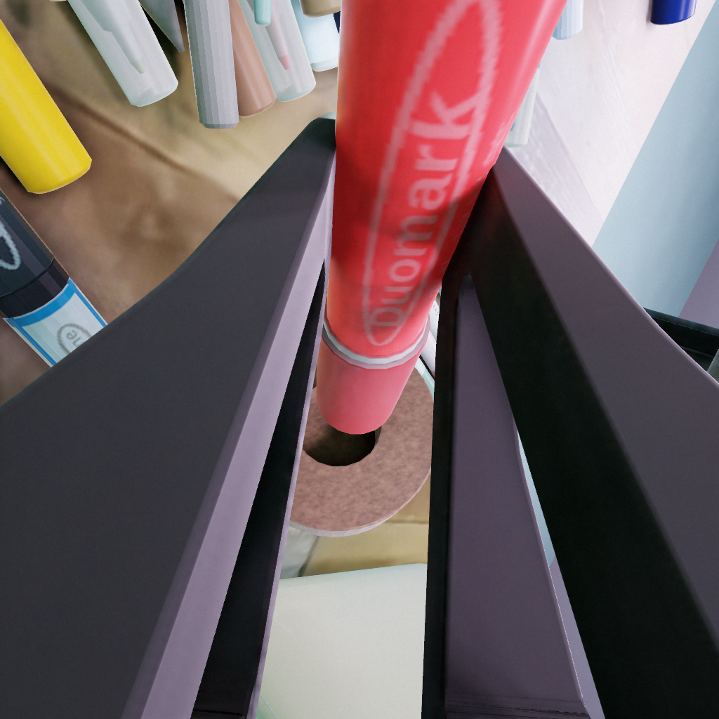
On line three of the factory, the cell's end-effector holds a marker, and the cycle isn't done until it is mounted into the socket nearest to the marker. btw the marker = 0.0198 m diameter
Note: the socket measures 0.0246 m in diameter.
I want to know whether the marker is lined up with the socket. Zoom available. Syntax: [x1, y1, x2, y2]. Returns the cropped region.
[170, 270, 460, 560]
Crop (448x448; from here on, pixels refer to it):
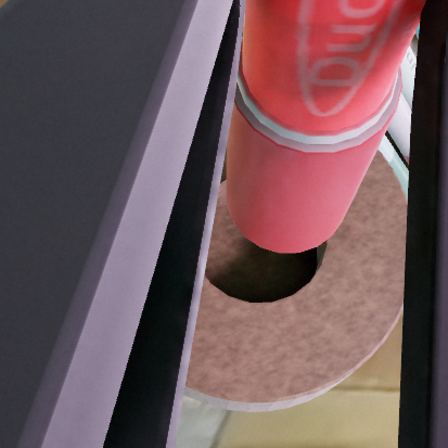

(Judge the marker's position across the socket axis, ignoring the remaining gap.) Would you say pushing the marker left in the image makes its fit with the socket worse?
No

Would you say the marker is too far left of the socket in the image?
No

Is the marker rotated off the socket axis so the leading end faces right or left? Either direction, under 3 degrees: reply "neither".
neither

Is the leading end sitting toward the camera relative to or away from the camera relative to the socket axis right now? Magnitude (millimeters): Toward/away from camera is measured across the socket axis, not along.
away, 2.4 mm

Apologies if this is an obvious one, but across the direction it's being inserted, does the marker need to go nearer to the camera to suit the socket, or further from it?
nearer

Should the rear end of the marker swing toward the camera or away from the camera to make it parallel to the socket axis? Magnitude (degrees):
away, 1 degree

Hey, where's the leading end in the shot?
(286, 195)

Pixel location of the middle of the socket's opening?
(259, 235)

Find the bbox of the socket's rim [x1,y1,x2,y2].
[191, 171, 327, 302]

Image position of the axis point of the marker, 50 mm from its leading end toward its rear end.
(322, 43)

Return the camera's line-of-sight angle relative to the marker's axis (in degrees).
19 degrees

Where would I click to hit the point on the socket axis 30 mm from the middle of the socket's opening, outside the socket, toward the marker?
(269, 177)

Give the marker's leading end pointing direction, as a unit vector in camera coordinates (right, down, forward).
[-0.08, 0.39, 0.92]

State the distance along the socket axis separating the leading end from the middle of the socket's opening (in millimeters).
17.3 mm

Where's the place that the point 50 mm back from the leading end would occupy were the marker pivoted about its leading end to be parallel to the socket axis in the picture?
(323, 39)

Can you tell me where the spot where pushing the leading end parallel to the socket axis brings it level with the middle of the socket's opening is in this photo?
(279, 226)
